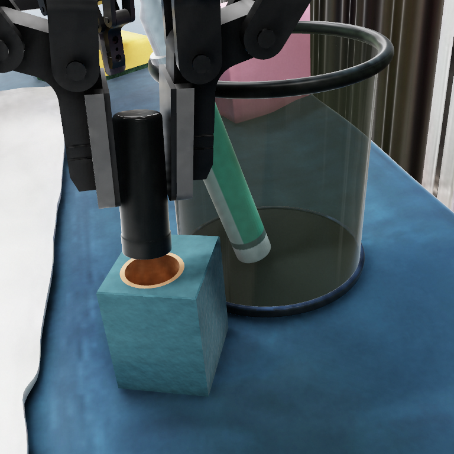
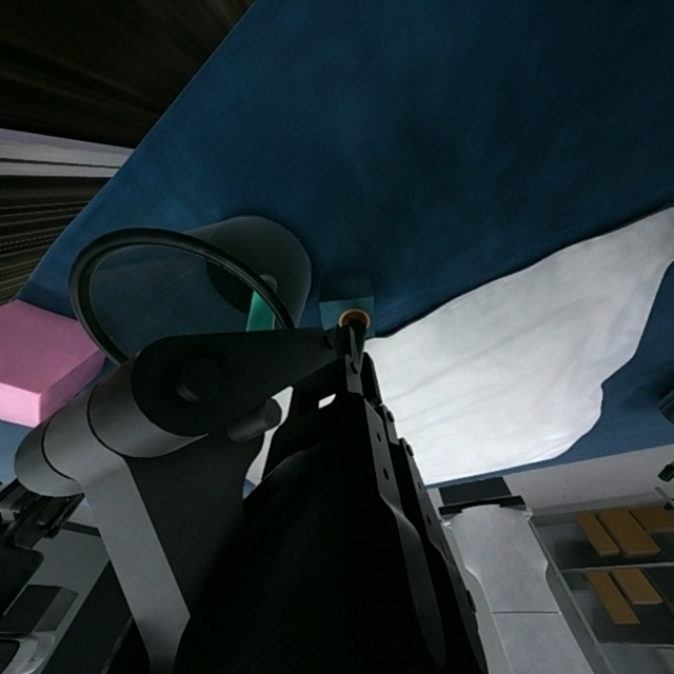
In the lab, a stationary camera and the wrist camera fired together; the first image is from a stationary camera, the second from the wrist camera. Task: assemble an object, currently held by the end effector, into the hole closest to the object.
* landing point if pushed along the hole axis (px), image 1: (150, 269)
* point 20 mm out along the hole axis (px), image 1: (143, 216)
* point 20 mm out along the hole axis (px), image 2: (356, 339)
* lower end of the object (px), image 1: (147, 249)
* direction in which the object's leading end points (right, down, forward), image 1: [0.02, 0.93, 0.36]
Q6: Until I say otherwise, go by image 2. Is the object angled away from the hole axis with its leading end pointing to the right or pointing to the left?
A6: right
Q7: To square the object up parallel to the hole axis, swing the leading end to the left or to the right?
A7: left
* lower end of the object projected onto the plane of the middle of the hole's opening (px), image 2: (354, 323)
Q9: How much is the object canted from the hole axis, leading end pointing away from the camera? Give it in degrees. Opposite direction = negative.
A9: 1.3
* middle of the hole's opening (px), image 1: (152, 269)
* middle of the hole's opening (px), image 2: (354, 322)
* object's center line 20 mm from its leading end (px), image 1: (142, 191)
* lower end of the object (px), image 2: (355, 329)
